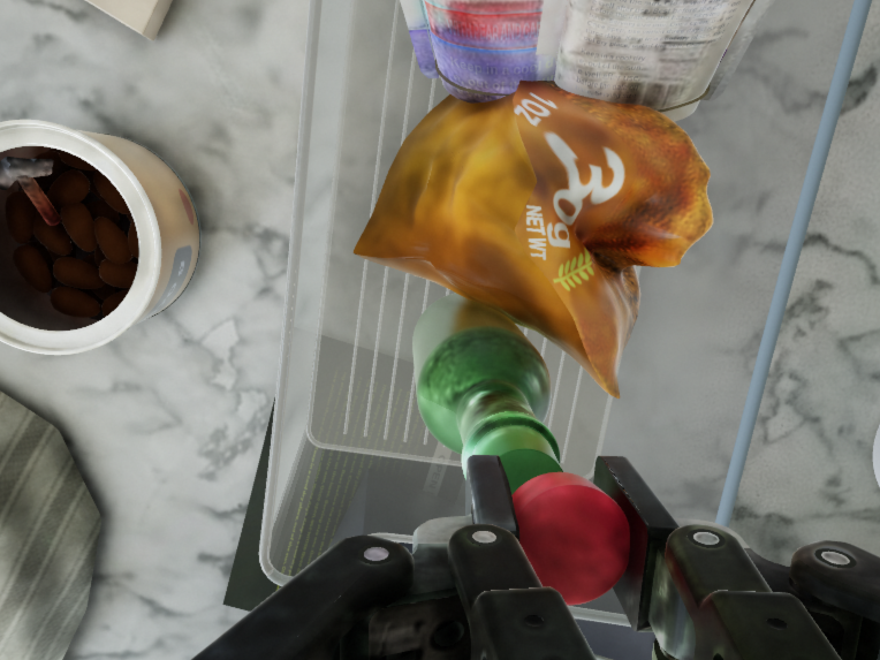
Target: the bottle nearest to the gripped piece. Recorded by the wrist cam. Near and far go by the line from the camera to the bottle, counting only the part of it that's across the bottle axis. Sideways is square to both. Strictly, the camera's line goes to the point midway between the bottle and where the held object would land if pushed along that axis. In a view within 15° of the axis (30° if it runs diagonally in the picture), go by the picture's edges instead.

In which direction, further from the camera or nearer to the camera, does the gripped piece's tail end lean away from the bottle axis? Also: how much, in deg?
Nearer, 8.7°

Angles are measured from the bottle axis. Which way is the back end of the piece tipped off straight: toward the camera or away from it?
The back end is tipped toward the camera.

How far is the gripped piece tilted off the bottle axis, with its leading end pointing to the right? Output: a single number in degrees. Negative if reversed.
-4.9

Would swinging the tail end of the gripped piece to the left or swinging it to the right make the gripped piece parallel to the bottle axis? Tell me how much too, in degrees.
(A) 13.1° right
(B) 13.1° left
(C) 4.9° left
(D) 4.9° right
C

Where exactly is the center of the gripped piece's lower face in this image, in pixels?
(556, 527)

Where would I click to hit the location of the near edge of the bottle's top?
(506, 452)

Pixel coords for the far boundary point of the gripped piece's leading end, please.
(579, 578)

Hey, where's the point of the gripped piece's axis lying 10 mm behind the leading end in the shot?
(568, 541)

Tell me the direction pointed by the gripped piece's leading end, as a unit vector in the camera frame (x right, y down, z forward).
[-0.03, -0.10, 0.99]

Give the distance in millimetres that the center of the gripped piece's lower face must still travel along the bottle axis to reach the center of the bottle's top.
22.2 mm

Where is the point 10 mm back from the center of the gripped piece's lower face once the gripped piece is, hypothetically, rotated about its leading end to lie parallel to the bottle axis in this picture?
(566, 550)

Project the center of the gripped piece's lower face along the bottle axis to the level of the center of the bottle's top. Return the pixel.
(537, 486)
